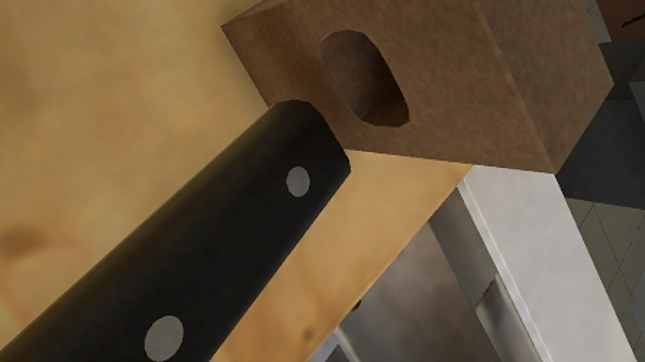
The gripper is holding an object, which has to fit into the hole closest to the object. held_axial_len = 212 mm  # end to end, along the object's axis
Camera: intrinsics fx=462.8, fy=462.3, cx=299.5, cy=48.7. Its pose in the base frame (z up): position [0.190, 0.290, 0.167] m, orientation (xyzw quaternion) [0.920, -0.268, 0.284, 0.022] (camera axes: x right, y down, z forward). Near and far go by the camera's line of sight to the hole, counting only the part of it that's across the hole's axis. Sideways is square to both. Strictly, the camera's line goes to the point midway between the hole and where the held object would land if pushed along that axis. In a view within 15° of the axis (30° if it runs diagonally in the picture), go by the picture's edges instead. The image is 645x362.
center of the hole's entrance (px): (362, 80)
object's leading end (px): (309, 139)
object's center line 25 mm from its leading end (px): (252, 202)
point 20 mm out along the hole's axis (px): (307, 127)
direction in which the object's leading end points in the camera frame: [0.55, -0.47, 0.69]
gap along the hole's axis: 12.2 mm
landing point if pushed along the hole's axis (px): (338, 113)
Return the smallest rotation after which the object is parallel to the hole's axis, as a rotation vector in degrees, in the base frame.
[0, -13, 0]
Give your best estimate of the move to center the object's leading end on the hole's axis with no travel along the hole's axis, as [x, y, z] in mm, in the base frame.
[0.0, 10.1, 17.8]
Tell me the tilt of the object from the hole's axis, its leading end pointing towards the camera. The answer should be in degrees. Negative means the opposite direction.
-12
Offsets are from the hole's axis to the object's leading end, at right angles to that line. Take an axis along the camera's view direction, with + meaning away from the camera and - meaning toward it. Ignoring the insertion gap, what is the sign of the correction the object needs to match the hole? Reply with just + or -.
-
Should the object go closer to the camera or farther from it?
Closer
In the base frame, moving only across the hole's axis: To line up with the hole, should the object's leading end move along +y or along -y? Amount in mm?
10.1 mm +y
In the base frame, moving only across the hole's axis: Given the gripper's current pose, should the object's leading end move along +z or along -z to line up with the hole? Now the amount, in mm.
17.8 mm +z
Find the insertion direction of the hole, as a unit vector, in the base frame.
[1.00, 0.00, 0.00]
